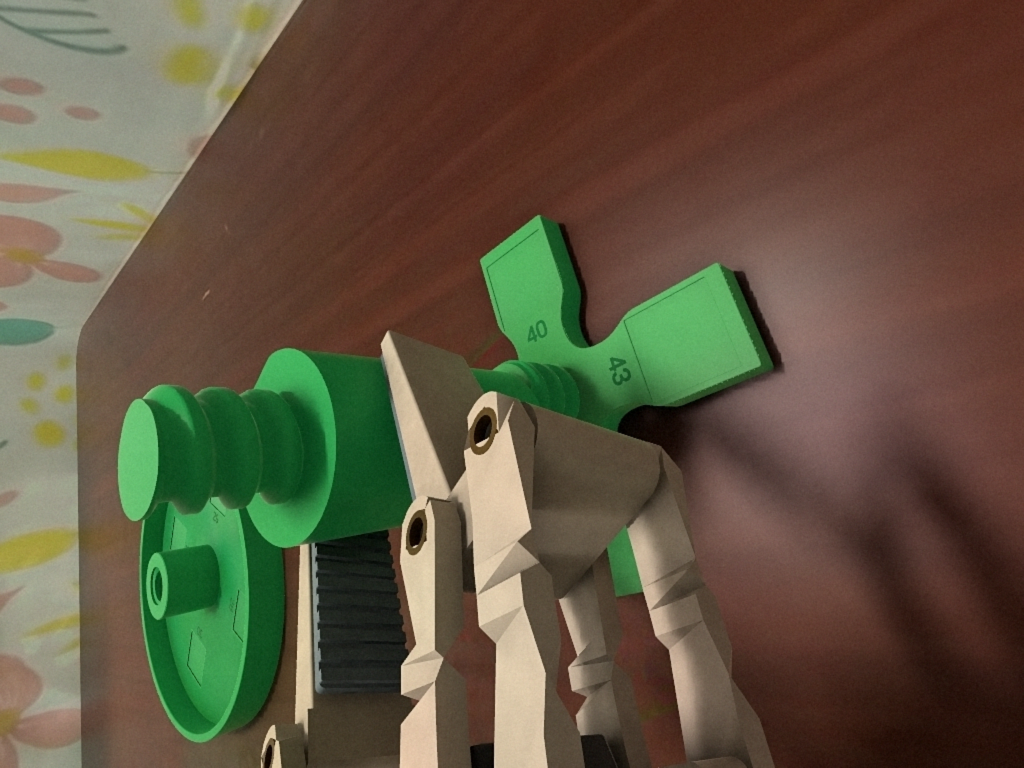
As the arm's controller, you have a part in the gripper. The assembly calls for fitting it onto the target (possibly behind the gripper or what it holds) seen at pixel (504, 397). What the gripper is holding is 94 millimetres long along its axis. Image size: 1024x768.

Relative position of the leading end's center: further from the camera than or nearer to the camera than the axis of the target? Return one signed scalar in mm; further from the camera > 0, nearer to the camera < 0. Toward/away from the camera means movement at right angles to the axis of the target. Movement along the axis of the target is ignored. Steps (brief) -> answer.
Leading end at (492, 439), target at (504, 397)
Gap along the axis ≈ 3.0 mm
Pushed straight on, it lands at (498, 438)
Its miss has a component of 6.3 px further from the camera
Scale that way ≈ 2.39 px/mm
Offset = 6.3 / 2.39 = 2.6 mm
=> 2.6

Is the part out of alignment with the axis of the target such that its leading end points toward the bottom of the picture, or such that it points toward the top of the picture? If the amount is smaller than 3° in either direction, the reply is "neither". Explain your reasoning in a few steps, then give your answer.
Leading end at (492, 439)
50 mm back along its center line: (350, 444)
If it were straight, that would be at (348, 445)
The difference has a component of 1.6 px toward the top of the picture
At about 4.23 px/mm, that's 1.6 / 4.23 = 0.4 mm
Its rear end leans asin(0.4 / 50) = 0° that way
=> neither

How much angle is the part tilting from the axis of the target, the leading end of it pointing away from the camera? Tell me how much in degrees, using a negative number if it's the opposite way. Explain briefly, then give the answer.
If it were straight, the part would be seen about 43° from end-on
It's seen about 42° from end-on
Its rear end leans 43 - 42 = 1° nearer to the camera, so its leading end points further from the camera
=> 1

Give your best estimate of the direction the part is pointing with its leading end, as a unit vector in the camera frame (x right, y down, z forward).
[0.64, 0.05, 0.76]

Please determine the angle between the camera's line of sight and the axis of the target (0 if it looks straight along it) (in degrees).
42°
